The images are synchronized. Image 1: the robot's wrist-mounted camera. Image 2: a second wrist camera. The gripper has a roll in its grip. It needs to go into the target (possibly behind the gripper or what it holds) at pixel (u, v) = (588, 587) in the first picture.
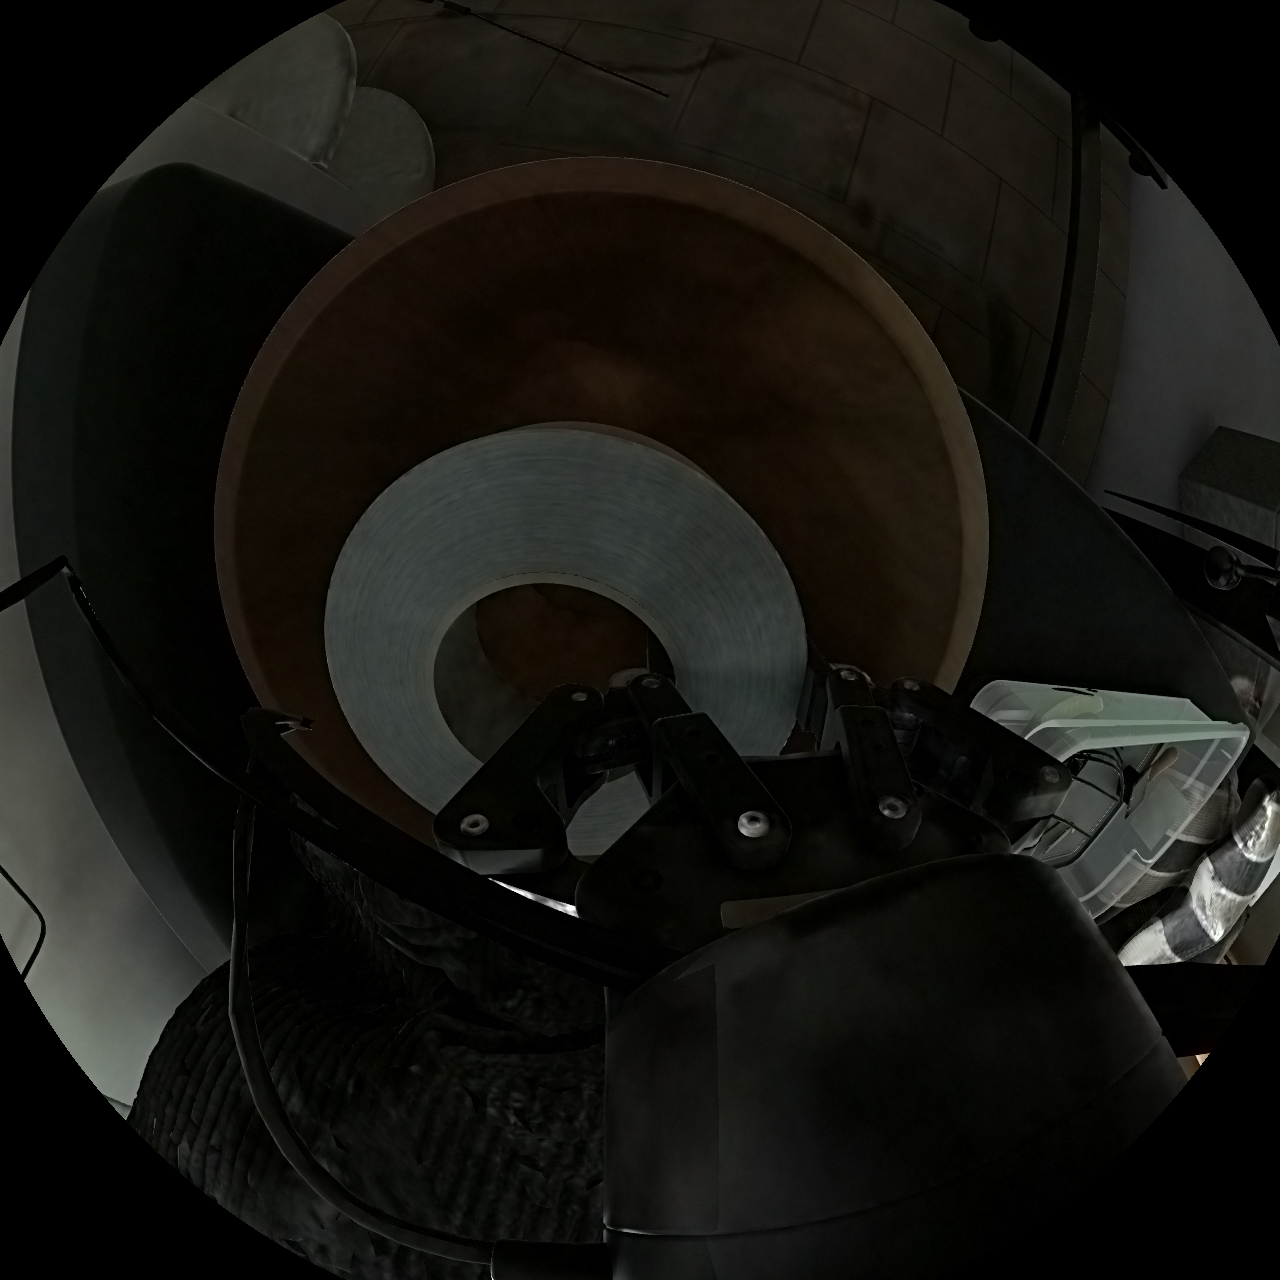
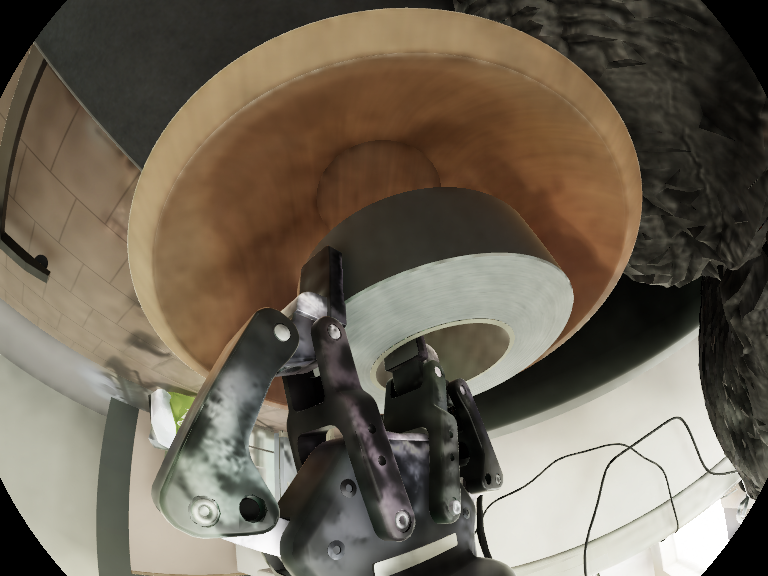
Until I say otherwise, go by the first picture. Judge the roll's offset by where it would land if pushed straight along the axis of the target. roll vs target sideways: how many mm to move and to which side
3.2 mm, right
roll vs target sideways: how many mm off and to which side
3.2 mm, left
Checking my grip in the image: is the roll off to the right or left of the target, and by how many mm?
Left, 3.2 mm
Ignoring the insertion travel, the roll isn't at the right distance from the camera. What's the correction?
Bring it closer to the camera.
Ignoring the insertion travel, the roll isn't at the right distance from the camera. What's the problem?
It's too far from the camera.
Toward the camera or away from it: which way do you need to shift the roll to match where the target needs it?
Toward
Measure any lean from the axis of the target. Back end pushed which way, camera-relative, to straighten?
Toward the camera.
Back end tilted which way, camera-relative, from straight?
Away from the camera.
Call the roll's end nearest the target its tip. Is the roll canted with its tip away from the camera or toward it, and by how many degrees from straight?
Tip toward the camera, 2°
